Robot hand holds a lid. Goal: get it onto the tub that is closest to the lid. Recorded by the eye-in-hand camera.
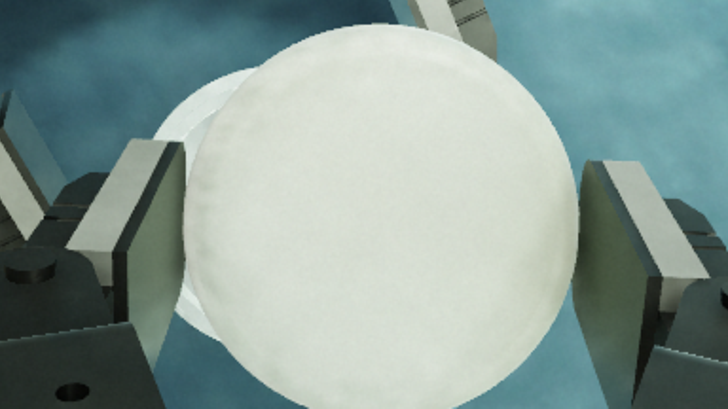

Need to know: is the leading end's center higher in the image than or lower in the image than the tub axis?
higher

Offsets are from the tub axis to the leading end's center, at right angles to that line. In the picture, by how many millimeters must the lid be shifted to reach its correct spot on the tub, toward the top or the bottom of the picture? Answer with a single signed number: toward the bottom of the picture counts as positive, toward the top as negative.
+2.1 mm

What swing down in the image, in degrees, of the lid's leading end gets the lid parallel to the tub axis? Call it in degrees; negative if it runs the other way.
4.2

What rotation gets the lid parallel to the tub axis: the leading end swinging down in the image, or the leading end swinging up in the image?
down

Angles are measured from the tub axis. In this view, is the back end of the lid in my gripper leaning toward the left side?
Yes
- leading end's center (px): (379, 213)
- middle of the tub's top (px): (278, 214)
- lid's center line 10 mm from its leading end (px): (381, 226)
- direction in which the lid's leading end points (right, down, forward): [-0.01, -0.05, 1.00]
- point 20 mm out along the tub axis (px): (277, 228)
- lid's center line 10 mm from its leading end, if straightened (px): (385, 221)
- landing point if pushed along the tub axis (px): (369, 200)
